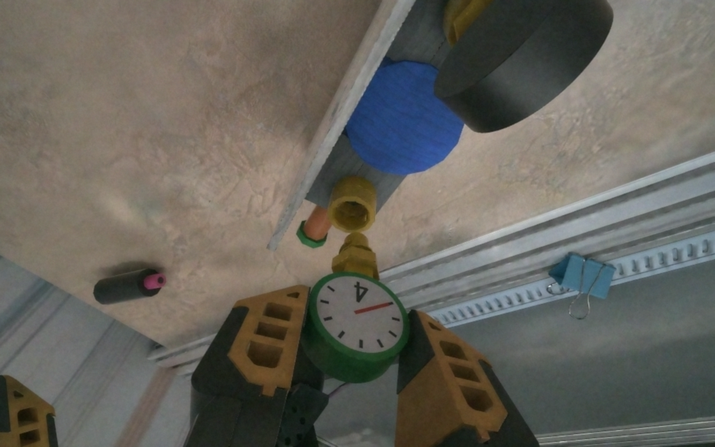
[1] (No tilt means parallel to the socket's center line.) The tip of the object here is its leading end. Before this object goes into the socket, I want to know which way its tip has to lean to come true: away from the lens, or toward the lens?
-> Toward the lens
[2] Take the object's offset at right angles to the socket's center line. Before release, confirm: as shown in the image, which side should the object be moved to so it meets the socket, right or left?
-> Left
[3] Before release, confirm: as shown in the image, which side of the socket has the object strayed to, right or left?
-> Right
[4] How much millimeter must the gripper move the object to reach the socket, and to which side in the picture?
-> 5.3 mm to the left
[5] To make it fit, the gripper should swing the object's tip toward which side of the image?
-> Right
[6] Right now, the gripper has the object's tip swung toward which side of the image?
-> Left
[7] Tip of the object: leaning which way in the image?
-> Left
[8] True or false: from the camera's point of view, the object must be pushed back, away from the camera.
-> False
